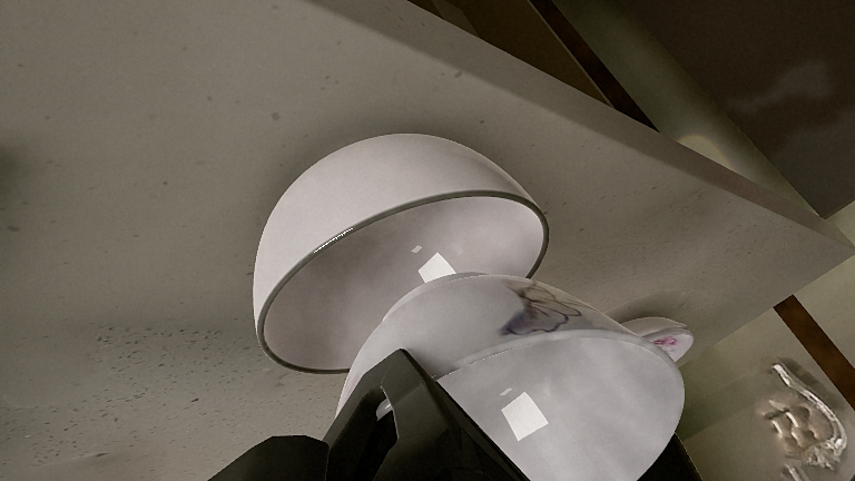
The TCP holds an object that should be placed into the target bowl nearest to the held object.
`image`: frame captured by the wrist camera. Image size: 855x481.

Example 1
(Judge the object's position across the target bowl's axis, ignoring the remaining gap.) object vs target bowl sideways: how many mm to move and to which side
7.6 mm, left
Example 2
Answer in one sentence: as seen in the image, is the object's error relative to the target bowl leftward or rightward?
Its error is rightward.
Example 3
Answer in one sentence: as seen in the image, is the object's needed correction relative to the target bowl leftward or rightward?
Its needed correction is leftward.
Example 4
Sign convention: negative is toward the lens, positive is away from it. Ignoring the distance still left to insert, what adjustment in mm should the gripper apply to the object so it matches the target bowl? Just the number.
-13.6
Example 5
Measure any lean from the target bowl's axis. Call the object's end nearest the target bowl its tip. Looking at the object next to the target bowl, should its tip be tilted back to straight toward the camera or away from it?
Its tip should be tilted back toward the camera.
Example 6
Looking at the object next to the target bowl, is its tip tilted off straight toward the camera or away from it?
Its tip is tilted off away from the camera.
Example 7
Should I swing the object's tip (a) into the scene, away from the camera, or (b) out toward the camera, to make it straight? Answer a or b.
b
